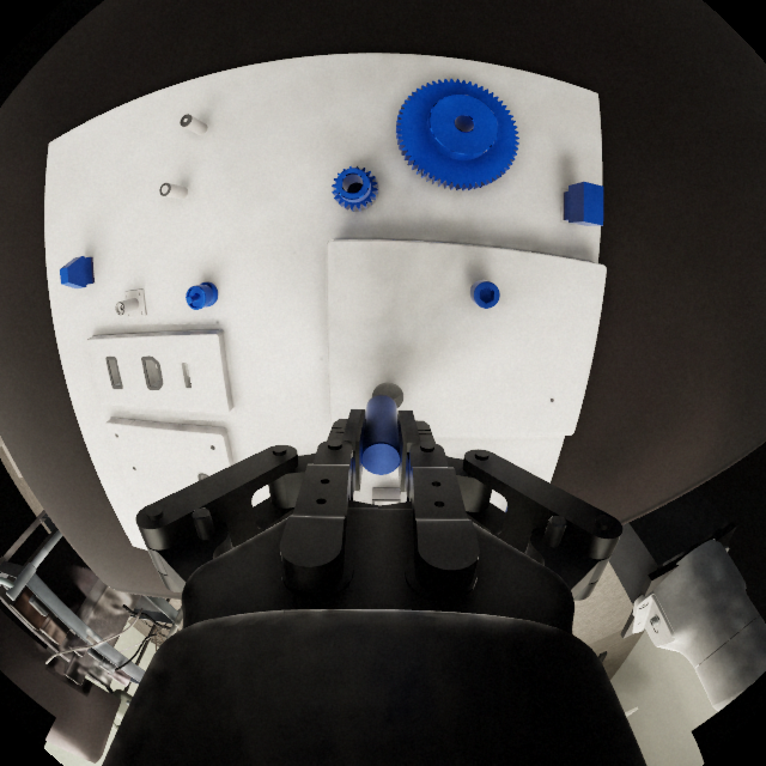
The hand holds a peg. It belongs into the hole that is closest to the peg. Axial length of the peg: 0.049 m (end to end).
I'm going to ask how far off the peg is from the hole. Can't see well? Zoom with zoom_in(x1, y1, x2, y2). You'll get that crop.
zoom_in(340, 330, 480, 470)
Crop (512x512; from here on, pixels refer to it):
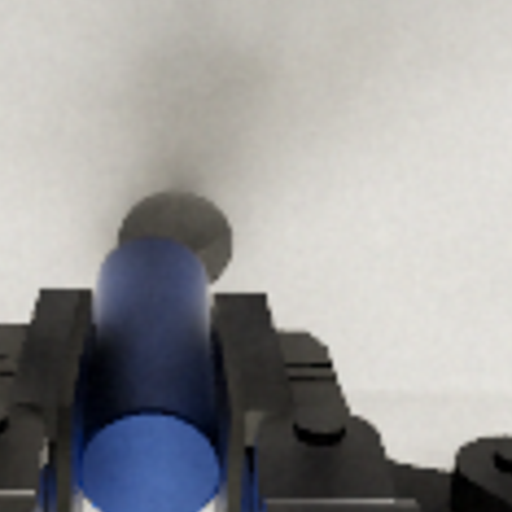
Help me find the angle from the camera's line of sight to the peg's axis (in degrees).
25 deg
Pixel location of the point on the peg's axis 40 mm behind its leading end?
(150, 430)
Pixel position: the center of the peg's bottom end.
(152, 284)
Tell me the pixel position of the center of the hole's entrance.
(175, 244)
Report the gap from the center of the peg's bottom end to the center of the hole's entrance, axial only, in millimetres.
4.1 mm
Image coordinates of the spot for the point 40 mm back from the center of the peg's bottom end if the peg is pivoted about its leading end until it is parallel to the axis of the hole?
(147, 435)
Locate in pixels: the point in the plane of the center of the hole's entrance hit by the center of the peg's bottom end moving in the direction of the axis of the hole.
(152, 272)
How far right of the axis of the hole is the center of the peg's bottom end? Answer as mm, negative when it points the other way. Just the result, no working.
-3.3
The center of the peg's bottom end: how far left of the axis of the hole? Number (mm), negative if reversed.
3.3
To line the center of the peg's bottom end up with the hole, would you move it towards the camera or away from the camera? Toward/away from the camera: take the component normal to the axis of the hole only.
Towards
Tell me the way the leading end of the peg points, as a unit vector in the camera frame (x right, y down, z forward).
[0.00, -0.36, 0.93]
